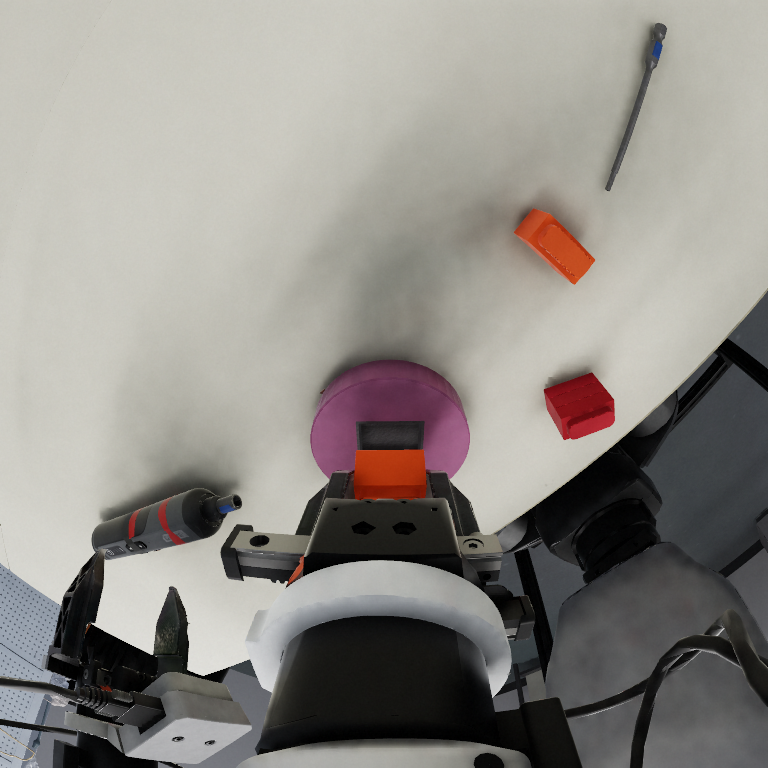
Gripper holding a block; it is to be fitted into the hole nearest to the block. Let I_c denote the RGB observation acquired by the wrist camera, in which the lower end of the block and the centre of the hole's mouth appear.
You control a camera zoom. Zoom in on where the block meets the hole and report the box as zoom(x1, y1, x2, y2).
zoom(320, 370, 470, 520)
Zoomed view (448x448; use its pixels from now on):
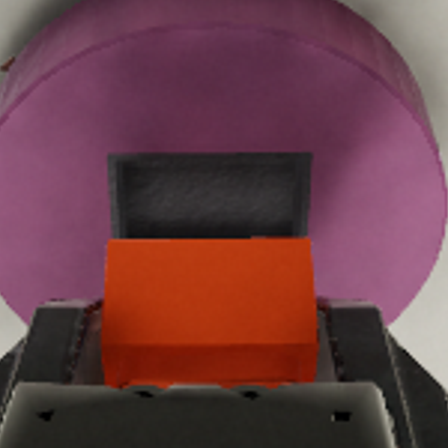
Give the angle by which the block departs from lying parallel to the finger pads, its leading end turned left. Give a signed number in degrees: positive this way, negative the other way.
1
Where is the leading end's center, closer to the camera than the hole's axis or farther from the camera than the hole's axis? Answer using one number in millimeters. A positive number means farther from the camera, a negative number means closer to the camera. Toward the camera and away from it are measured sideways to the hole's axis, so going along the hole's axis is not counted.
-2.4
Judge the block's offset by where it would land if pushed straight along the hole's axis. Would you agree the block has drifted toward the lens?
Yes
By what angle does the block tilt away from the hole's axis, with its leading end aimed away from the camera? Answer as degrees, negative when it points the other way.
-9
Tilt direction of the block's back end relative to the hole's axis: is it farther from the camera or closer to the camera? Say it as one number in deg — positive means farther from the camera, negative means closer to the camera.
9
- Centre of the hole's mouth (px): (209, 231)
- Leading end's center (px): (209, 299)
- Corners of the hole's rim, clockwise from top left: (114, 160), (304, 158), (296, 296), (123, 297)
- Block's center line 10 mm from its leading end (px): (209, 349)
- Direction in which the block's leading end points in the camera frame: [0.01, -0.64, 0.77]
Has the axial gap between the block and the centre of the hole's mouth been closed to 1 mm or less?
No
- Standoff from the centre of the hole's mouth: 20.1 mm
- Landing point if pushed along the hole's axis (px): (208, 221)
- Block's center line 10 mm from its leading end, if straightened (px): (209, 343)
